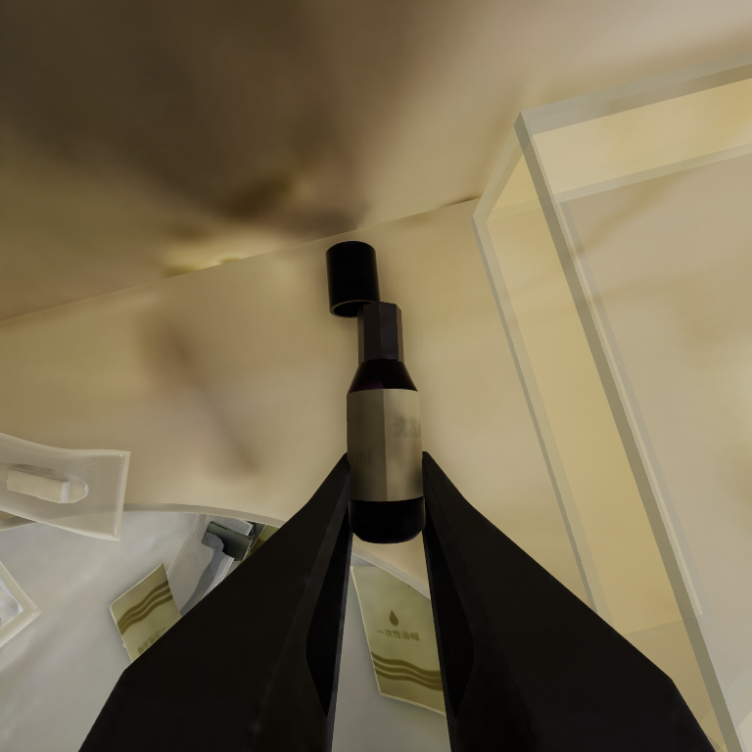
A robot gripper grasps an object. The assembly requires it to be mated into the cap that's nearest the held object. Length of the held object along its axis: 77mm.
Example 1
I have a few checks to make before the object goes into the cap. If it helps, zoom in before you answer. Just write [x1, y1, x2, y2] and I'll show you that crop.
[280, 250, 490, 460]
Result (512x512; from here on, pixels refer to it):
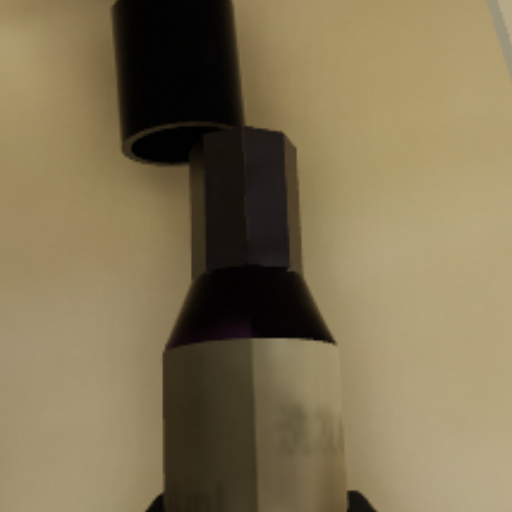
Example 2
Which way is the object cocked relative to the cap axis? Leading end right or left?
Right
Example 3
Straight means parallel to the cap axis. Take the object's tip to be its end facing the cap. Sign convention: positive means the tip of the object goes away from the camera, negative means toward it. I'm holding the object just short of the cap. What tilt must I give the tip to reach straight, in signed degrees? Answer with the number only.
-6
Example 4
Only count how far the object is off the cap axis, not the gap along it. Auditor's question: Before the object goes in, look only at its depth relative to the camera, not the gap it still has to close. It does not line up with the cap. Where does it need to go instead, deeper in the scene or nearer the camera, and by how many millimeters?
Deeper in the scene, 7.4 mm
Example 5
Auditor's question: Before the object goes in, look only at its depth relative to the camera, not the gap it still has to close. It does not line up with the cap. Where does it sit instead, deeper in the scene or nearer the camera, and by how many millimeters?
Nearer the camera, 7.4 mm
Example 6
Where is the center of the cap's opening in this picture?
(185, 145)
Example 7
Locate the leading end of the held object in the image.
(242, 150)
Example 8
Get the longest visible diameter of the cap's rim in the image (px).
108 px
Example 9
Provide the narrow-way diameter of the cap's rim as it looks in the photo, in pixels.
36 px
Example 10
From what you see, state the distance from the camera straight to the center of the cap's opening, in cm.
12.5 cm
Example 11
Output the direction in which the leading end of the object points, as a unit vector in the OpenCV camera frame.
[-0.03, -0.98, 0.22]
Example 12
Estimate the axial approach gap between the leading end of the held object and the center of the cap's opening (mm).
4.2 mm
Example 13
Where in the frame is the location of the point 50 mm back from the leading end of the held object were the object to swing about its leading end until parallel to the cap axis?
(277, 476)
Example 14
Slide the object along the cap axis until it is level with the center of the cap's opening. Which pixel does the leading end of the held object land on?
(240, 124)
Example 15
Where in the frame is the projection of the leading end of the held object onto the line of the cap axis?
(187, 170)
